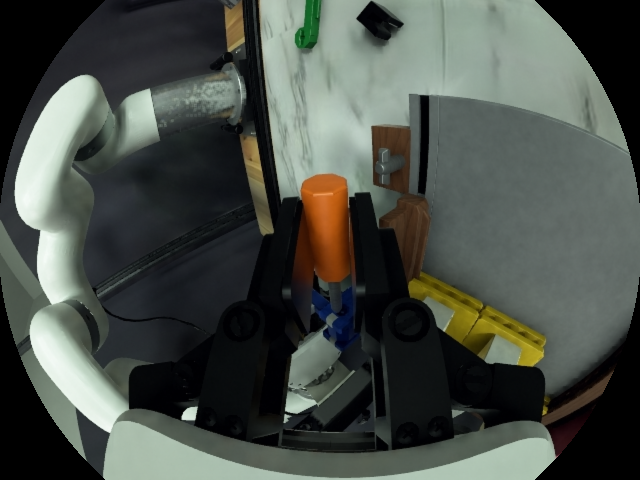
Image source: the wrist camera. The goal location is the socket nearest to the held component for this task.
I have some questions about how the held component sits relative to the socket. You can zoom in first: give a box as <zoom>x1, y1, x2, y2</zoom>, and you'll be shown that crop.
<zoom>280, 240, 380, 340</zoom>
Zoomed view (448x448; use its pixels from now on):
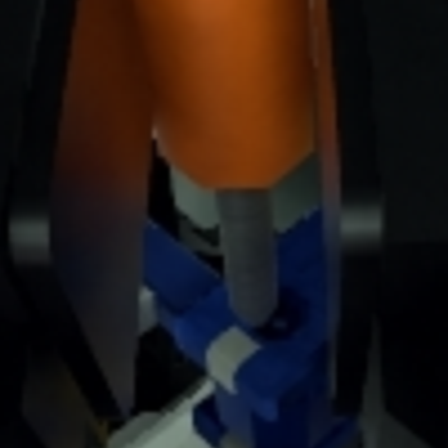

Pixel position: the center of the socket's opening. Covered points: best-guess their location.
(275, 313)

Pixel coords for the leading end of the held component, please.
(255, 316)

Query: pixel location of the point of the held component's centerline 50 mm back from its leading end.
(226, 26)

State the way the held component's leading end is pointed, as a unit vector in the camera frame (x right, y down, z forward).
[0.11, 0.75, 0.65]

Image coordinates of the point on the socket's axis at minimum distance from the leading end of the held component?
(274, 303)

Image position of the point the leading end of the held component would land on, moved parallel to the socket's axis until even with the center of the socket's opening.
(256, 326)

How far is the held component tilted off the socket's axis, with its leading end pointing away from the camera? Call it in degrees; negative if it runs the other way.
6

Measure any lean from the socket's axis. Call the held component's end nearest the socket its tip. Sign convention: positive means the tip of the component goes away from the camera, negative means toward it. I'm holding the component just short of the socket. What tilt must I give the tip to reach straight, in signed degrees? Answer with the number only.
-6

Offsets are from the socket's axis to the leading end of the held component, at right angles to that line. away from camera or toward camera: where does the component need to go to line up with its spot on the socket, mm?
away from camera, 2 mm

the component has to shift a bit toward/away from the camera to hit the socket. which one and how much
away, 2 mm
